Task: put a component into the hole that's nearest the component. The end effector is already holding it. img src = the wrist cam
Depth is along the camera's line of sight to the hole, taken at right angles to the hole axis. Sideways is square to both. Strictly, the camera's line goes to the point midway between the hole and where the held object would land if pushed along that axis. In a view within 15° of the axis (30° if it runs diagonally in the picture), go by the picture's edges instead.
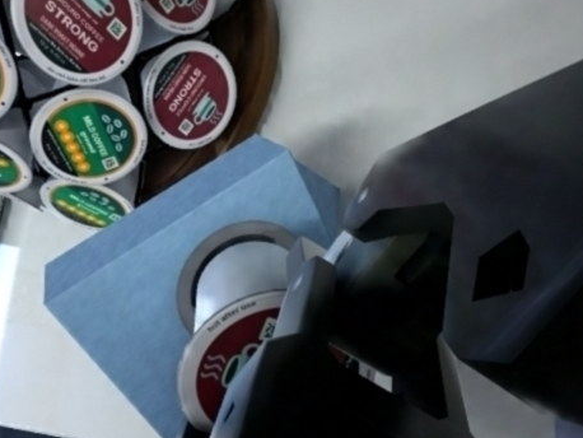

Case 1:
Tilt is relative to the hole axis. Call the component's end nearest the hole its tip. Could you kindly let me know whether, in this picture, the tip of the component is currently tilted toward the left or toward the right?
The tip is tilted toward the right.
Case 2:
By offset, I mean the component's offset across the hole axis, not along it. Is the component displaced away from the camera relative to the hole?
No
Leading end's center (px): (252, 289)
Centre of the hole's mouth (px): (247, 288)
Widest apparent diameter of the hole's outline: 116 px
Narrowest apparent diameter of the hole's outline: 98 px
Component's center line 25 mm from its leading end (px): (265, 334)
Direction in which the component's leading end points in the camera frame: [-0.15, -0.38, 0.91]
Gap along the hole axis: 7 mm
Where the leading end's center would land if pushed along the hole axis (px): (244, 280)
